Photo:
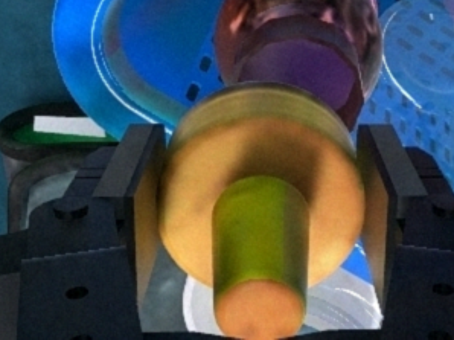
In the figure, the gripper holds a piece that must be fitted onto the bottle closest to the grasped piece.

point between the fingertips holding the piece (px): [261, 177]
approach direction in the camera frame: [0.01, -0.36, 0.93]
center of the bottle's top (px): [295, 97]
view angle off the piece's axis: 29 deg
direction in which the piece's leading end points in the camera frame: [-0.05, -0.34, 0.94]
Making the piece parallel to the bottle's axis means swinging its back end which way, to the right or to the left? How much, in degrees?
left, 3 deg
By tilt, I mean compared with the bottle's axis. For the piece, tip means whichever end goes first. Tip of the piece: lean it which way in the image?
Right
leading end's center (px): [261, 165]
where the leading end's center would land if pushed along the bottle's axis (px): [269, 97]
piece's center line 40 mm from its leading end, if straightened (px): [246, 288]
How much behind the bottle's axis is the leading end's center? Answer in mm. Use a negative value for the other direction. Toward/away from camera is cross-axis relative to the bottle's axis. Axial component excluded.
0.6
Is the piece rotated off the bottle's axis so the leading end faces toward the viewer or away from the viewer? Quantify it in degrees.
away, 1 deg
